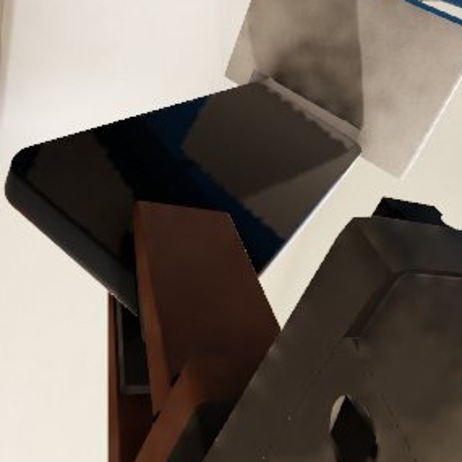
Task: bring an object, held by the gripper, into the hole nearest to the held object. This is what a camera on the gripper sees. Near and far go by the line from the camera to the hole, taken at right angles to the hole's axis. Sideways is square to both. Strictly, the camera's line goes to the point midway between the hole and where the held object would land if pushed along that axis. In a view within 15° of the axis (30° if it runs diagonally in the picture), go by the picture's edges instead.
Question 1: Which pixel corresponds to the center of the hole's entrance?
[301, 105]
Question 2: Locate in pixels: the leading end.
[306, 119]
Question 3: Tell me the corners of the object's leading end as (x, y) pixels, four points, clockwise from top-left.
[266, 84], [357, 141], [349, 156], [259, 98]
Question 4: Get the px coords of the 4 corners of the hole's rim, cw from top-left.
[253, 68], [361, 129], [353, 145], [247, 84]
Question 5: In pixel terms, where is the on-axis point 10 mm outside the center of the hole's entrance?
[294, 108]
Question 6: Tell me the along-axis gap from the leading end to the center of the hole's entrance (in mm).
2.5
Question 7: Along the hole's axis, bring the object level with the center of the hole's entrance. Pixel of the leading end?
[308, 118]
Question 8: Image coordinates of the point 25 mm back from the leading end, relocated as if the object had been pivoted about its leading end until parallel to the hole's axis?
[288, 129]
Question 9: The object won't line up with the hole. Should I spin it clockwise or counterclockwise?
Spin it 3° counterclockwise.
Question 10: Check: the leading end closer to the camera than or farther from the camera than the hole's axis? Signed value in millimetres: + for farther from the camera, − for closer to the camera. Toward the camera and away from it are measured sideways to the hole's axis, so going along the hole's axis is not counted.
-0.3
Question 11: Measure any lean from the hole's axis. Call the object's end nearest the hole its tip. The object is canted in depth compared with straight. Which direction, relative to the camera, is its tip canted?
Away from the camera
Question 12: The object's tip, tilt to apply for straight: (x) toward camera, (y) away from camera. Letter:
x
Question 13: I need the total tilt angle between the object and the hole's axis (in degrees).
5
